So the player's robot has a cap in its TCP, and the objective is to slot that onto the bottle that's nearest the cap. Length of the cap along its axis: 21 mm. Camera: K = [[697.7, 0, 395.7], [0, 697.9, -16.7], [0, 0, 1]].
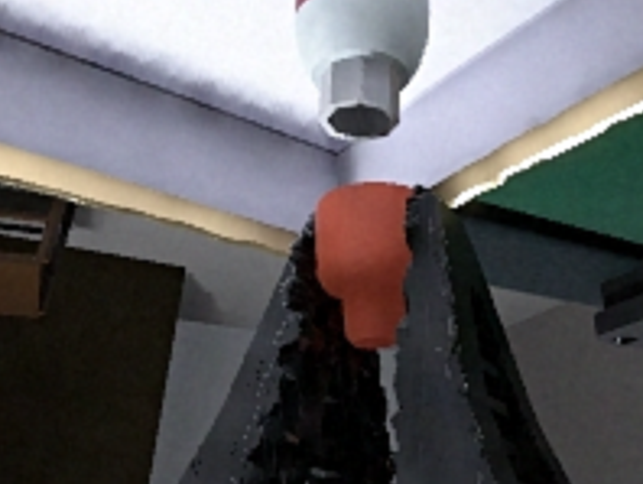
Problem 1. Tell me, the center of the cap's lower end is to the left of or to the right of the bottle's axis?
Right
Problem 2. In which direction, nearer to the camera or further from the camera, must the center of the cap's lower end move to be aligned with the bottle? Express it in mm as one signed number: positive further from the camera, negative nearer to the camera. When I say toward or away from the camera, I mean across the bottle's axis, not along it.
-4.6
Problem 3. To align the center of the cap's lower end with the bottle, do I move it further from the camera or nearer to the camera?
Nearer
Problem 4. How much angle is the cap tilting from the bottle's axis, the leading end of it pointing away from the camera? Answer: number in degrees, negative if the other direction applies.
-1
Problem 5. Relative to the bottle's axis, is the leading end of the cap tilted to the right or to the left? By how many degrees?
Left, 1°
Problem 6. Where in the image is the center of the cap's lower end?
(373, 206)
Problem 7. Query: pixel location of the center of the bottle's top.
(359, 121)
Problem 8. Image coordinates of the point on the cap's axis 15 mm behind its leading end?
(374, 300)
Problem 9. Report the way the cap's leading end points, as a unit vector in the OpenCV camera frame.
[-0.04, -0.76, 0.65]
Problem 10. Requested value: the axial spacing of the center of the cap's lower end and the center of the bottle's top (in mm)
13.4 mm
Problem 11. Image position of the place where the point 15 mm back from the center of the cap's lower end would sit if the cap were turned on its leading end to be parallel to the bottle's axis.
(373, 299)
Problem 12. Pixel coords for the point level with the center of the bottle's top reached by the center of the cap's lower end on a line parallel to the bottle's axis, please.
(372, 135)
